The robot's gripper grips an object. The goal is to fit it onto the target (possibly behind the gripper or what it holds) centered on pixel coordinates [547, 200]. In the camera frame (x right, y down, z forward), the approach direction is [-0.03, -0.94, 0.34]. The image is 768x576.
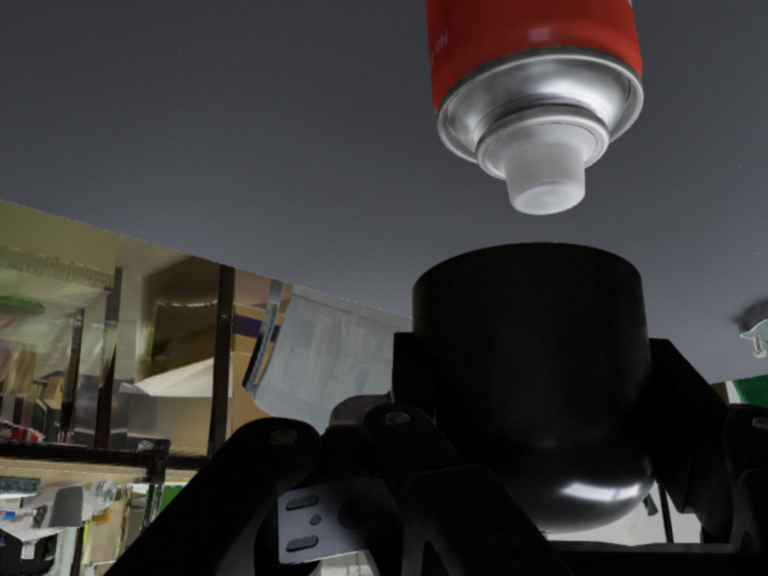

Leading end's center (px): (523, 292)
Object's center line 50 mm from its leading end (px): (538, 516)
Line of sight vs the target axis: 65 degrees
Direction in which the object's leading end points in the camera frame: [0.02, -0.92, 0.40]
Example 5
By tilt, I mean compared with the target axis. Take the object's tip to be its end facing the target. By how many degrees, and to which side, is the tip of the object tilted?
2° to the right
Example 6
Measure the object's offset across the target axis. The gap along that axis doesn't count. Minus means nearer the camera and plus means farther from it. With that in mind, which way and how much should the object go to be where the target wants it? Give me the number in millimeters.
-1 mm
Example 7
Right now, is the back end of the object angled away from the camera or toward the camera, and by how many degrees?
Toward the camera, 4 degrees
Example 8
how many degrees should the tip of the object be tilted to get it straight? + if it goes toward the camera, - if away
+4°
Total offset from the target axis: 8 mm
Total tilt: 5 degrees
